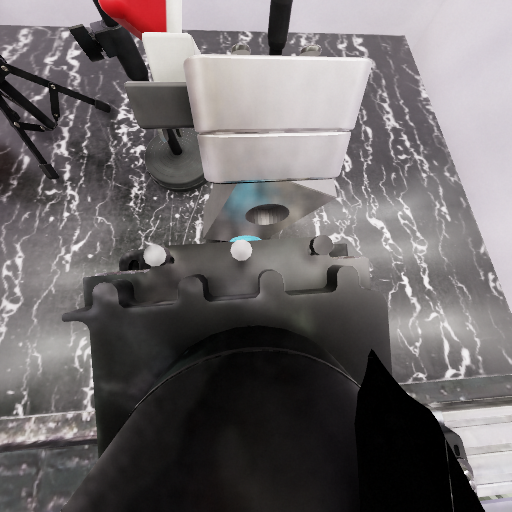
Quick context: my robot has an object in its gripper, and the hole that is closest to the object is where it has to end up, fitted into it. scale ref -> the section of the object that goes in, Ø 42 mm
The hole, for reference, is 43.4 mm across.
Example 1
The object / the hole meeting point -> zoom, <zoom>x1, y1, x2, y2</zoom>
<zoom>170, 160, 300, 290</zoom>
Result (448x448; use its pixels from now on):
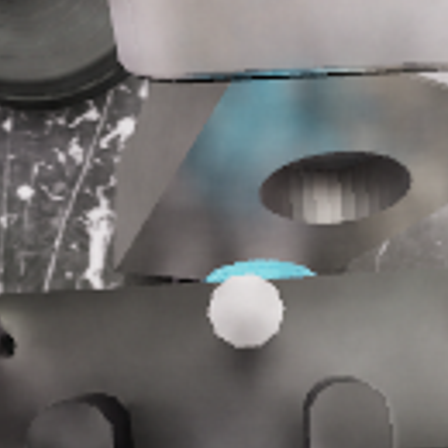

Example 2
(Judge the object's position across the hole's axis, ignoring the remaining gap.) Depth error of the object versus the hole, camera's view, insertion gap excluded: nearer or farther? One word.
farther

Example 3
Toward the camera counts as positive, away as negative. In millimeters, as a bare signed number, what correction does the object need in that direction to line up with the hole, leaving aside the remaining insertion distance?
10.5

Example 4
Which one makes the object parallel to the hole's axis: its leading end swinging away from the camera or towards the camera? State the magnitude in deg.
8° towards

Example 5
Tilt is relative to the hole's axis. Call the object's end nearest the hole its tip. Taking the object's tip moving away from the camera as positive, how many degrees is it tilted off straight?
8°

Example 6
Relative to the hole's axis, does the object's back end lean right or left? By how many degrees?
1° right

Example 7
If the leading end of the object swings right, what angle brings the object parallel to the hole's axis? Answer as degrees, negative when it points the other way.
1

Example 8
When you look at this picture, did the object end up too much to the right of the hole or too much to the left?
left
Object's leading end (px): [260, 283]
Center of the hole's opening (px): [334, 191]
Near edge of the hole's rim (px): [338, 151]
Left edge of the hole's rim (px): [259, 197]
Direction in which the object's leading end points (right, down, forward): [-0.07, -0.94, 0.35]
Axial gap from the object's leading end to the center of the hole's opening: 22.5 mm
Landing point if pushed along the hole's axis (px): [256, 212]
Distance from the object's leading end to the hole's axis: 25.8 mm
